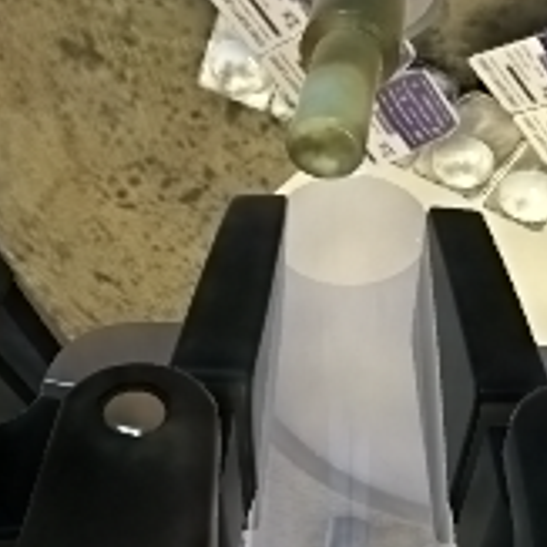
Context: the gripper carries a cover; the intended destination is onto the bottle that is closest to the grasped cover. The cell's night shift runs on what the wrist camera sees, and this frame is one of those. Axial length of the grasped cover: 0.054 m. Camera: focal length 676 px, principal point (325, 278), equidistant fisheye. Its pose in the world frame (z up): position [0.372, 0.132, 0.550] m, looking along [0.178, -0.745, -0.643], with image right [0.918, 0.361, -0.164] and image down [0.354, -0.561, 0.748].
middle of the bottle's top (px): (324, 152)
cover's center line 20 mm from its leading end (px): (350, 359)
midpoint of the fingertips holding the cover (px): (351, 268)
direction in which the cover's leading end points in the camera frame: [0.02, -0.76, 0.65]
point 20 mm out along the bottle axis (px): (298, 250)
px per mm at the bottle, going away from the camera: 5.2
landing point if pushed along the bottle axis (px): (362, 167)
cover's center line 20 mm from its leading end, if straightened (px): (324, 357)
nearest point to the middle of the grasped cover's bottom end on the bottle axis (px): (306, 218)

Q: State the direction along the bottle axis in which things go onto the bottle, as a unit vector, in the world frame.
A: [0.00, 0.00, -1.00]

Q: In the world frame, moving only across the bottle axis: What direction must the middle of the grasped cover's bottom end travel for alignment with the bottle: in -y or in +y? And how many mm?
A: -y, 0.2 mm

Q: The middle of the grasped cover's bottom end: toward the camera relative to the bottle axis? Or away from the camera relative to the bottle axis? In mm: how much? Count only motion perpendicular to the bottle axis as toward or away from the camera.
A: away, 1.1 mm

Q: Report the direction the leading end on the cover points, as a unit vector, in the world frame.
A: [-0.13, -0.06, -0.99]

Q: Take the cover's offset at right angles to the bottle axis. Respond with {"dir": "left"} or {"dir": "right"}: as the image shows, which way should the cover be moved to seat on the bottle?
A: {"dir": "left"}

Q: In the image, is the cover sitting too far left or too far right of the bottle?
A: Right

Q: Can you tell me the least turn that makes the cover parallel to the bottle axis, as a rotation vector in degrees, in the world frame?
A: [3, -8, 0]

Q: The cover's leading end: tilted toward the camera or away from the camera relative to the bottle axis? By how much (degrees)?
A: away, 1 degree
